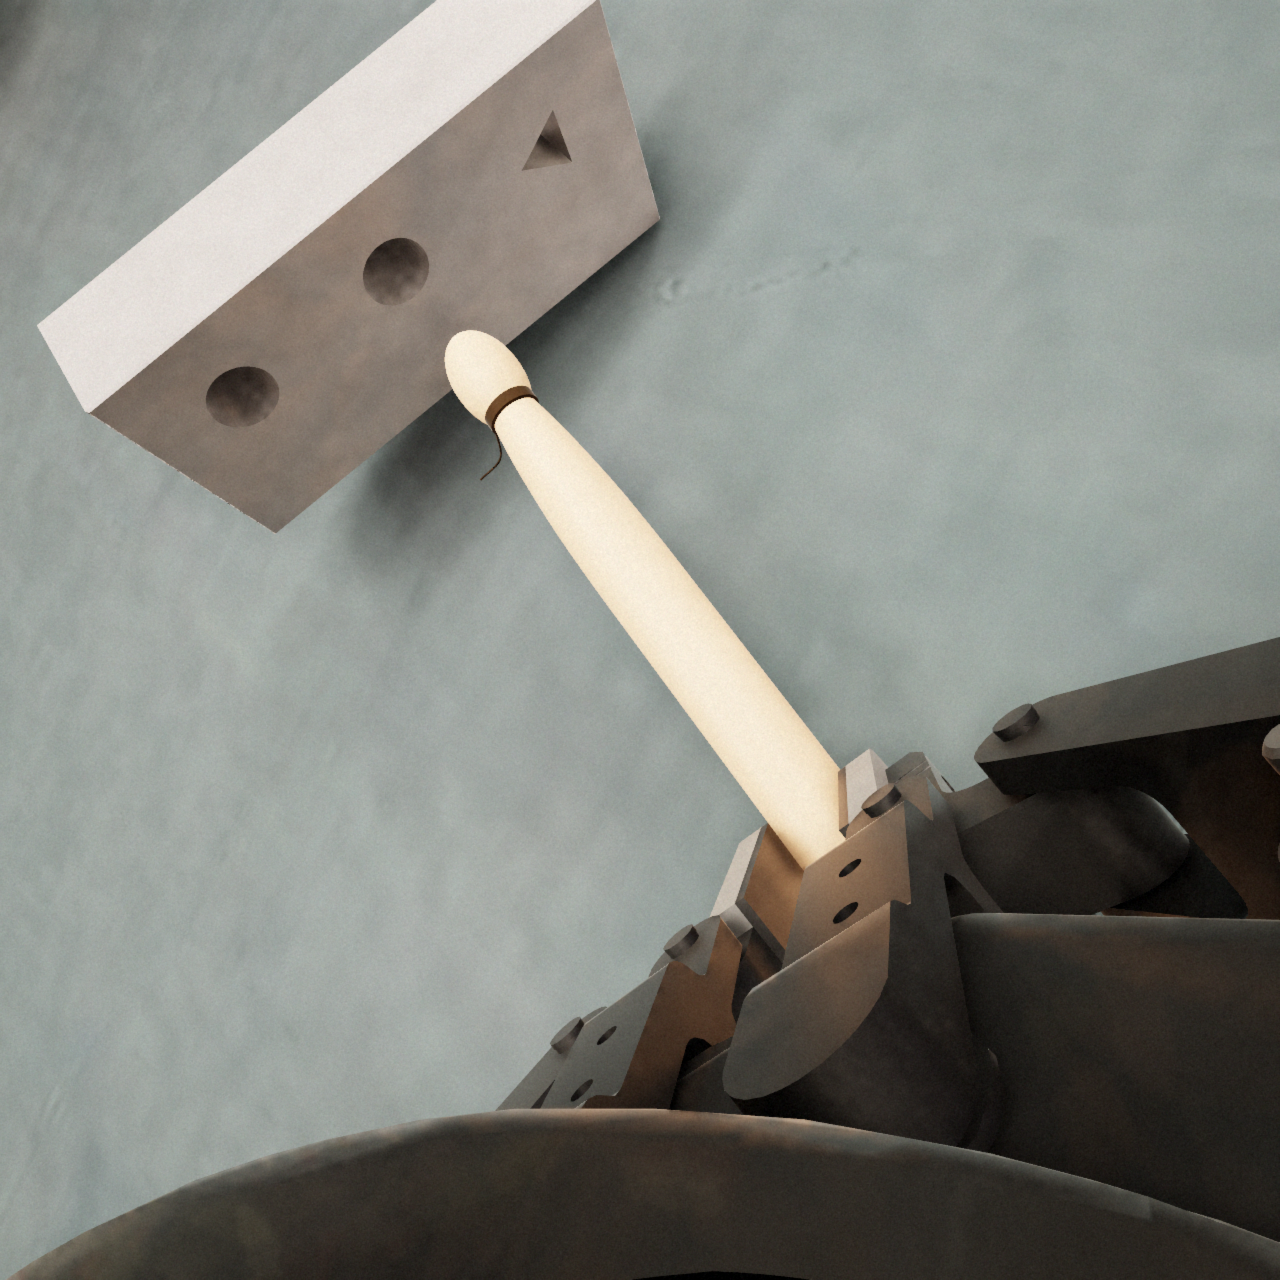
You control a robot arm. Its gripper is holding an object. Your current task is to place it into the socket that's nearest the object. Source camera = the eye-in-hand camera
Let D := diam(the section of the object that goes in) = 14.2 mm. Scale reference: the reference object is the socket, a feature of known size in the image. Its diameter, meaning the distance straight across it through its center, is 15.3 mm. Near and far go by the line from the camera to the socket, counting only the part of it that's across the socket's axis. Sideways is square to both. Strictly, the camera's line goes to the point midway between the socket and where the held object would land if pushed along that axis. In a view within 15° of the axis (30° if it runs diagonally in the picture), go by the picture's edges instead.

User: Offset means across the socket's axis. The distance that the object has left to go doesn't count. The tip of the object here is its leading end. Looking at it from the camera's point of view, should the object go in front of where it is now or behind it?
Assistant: front
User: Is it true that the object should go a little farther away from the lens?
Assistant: No
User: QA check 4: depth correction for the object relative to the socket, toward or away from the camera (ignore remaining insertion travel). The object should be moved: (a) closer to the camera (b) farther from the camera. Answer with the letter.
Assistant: a
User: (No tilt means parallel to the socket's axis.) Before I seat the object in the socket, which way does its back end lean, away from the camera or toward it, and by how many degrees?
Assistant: Away from the camera, by 9 degrees.
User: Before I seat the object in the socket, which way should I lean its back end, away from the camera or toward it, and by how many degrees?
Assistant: Toward the camera, by 9 degrees.
